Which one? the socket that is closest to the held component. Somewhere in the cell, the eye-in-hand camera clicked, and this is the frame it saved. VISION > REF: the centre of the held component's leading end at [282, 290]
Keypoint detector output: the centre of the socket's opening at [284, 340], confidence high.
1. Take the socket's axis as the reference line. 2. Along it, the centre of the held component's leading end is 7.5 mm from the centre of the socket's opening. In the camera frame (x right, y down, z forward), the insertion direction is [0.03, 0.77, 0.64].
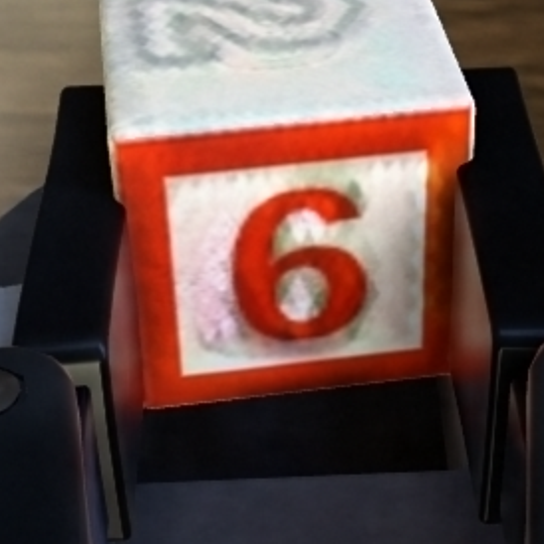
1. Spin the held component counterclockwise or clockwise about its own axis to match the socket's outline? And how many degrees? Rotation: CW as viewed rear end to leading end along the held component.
clockwise, 6°

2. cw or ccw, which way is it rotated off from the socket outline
ccw

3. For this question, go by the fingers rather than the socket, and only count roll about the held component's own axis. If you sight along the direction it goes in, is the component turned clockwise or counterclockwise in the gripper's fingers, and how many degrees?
Counterclockwise, 6 degrees

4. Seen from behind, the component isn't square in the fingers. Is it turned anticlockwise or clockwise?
anticlockwise

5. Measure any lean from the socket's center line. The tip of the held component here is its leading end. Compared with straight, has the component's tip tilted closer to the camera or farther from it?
Closer to the camera.

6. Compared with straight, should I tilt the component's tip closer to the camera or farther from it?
Farther from the camera.
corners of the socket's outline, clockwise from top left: [126, 228], [436, 218], [472, 473], [105, 484]
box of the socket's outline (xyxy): [105, 218, 472, 484]
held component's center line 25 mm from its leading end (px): [275, 70]
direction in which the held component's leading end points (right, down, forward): [0.03, 0.83, 0.56]
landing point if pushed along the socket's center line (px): [284, 343]
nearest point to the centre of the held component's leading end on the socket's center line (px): [282, 287]
